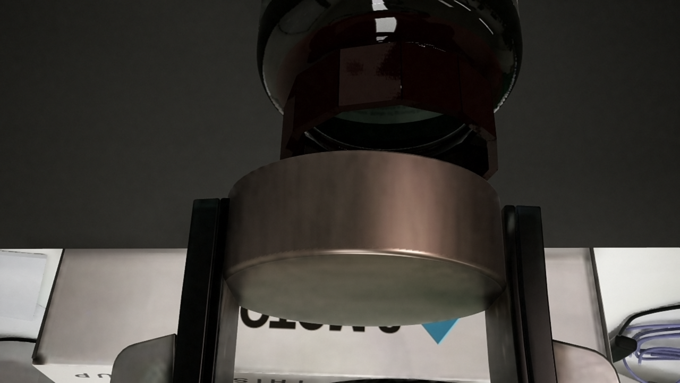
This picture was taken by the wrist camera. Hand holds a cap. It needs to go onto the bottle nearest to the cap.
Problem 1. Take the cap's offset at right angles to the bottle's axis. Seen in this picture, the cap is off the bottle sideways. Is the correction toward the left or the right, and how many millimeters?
Toward the right, 6 mm
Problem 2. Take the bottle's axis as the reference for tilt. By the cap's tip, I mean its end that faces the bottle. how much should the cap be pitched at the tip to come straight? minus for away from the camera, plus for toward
-6°
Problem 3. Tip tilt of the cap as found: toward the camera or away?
As found, the tip is tilted 6° toward the camera.
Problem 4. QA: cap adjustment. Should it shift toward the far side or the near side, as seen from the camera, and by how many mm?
Far side, 7 mm
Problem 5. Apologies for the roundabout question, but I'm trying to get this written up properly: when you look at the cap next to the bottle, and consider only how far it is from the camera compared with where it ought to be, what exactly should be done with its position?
Move it farther from the camera
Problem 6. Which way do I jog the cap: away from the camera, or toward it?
away
